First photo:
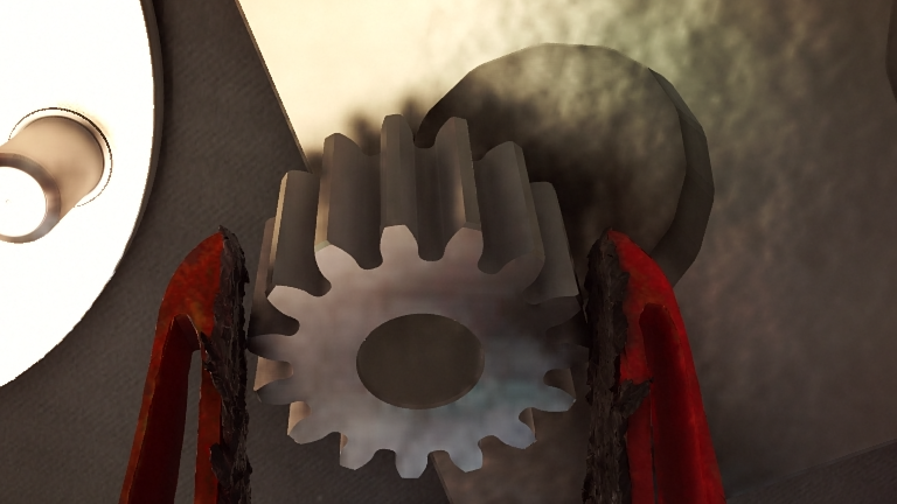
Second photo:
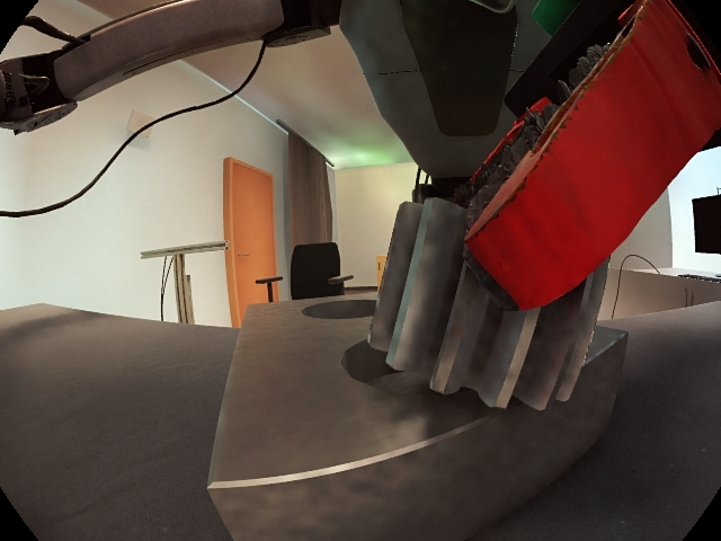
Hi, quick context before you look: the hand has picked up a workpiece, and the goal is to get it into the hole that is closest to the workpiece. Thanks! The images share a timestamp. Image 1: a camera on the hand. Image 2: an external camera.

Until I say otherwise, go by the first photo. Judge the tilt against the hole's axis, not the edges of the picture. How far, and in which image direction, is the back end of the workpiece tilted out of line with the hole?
4.7° to the left

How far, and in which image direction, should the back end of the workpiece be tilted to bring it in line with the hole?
4.7° to the right

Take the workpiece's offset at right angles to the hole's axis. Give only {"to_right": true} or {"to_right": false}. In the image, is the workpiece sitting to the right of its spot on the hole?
{"to_right": false}

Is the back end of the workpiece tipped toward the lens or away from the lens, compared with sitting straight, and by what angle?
Away from the lens, 15.4°
